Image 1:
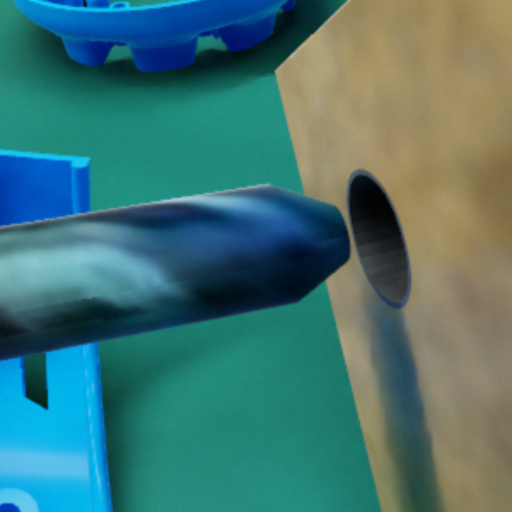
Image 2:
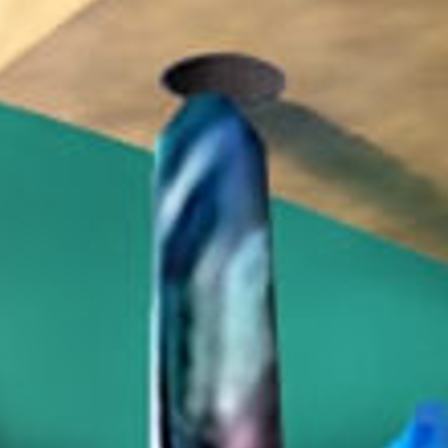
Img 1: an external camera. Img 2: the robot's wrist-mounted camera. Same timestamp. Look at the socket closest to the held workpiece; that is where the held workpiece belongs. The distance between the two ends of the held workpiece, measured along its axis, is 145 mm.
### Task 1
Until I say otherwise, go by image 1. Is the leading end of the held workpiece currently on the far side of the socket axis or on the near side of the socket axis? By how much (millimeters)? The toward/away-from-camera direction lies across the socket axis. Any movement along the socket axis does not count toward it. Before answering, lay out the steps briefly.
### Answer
Image 1: leading end at (339, 232), socket at (376, 238)
Image 2: leading end at (210, 103), socket at (223, 80)
Let g be the gap along the axis, d the offset away from image 1's camera, and s the offset downward in image 1
s ≈ -1.4 mm
In image 1 it looks 3.2 mm out along the axis: 0.93 g + 0.36 d = 3.2
In image 2 it looks -1.5 mm across the axis (right is positive): -0.65 d + 0.76 s = -1.5
Solving: g = 3.2 mm, d = 0.7 mm
Answer: far side, 0.7 mm
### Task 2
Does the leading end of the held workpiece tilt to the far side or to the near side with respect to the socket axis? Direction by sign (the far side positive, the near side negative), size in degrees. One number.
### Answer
4
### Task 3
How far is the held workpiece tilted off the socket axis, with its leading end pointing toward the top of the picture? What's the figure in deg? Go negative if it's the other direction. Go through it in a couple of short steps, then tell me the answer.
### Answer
Leading end at (339, 232)
30 mm back along its center line: (35, 287)
If it were straight, that would be at (40, 307)
The difference has a component of 19.7 px toward the top of the picture
At about 10.41 px/mm, that's 19.7 / 10.41 = 1.9 mm
Its back end leans asin(1.9 / 30) = 4° that way, so its leading end points toward the bottom of the picture
Answer: -4
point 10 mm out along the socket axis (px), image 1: (276, 263)
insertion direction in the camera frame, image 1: [0.97, -0.24, 0.00]
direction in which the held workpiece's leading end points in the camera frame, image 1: [0.98, -0.18, 0.07]
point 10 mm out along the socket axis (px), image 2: (225, 158)
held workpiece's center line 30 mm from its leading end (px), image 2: (216, 347)
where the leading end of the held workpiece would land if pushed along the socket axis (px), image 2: (209, 79)
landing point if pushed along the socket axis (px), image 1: (370, 225)
